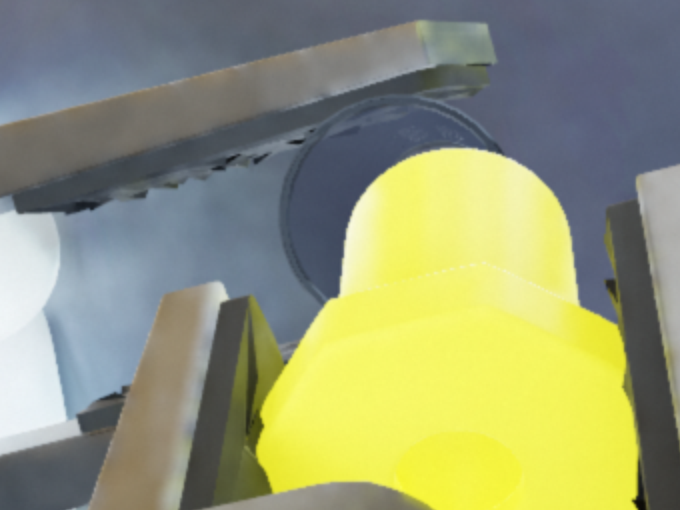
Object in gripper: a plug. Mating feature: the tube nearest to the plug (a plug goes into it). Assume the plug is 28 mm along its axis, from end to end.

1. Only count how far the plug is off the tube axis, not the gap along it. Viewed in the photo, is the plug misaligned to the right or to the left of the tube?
Right
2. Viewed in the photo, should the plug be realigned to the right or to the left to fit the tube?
Left
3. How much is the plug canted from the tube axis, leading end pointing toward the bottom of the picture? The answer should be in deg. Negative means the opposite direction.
-28
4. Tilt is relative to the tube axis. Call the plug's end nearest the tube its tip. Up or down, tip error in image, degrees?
Up 28°
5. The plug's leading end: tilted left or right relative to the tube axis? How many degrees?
Left, 1 deg
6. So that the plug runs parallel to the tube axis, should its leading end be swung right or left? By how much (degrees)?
Right, 1 deg
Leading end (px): [457, 245]
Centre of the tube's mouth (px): [398, 216]
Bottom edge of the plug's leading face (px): [456, 339]
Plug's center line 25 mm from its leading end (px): [458, 451]
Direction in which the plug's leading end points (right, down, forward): [0.06, -0.53, 0.85]
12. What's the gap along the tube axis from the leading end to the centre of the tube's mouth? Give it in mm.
Can't tell exactly when looking along the axis: probably 2 to 18 mm. A look from the side would help.
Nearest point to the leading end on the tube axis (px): [391, 218]
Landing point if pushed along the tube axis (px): [459, 241]
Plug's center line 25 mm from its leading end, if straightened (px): [451, 258]
